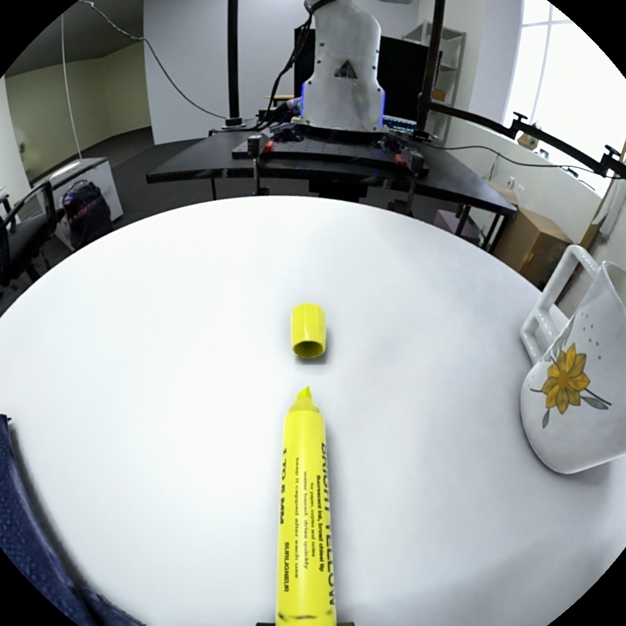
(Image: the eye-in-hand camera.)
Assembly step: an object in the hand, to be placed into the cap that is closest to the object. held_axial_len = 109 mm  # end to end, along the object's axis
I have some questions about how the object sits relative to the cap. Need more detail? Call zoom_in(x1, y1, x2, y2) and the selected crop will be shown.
zoom_in(210, 290, 380, 460)
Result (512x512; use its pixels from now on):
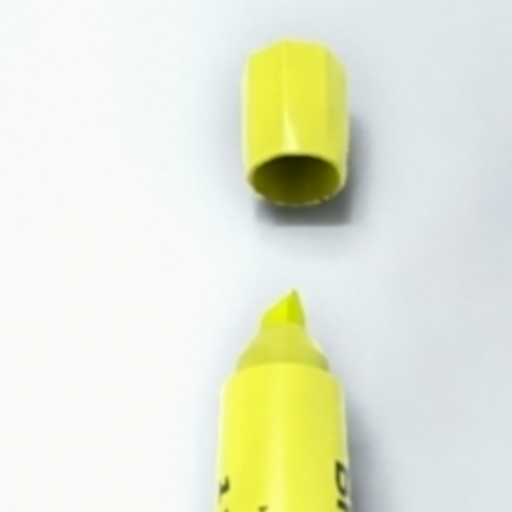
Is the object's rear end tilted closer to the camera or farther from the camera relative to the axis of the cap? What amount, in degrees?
closer, 9°
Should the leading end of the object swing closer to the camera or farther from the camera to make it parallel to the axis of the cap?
closer
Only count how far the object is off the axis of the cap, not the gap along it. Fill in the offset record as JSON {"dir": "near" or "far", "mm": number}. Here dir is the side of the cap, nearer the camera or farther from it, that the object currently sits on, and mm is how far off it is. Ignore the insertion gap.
{"dir": "near", "mm": 4.4}
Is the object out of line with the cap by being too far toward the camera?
Yes
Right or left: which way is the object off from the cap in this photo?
It's off to the left.
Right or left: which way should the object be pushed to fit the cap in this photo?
It should be pushed to the right.
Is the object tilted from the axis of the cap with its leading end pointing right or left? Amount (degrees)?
right, 1°
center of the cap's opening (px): (295, 180)
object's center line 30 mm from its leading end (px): (286, 489)
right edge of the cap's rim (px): (341, 179)
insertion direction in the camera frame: [-0.03, -0.74, 0.67]
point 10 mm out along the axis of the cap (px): (297, 232)
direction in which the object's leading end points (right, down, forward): [-0.02, -0.63, 0.78]
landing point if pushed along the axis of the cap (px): (284, 164)
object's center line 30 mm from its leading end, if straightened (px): (288, 499)
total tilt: 9°
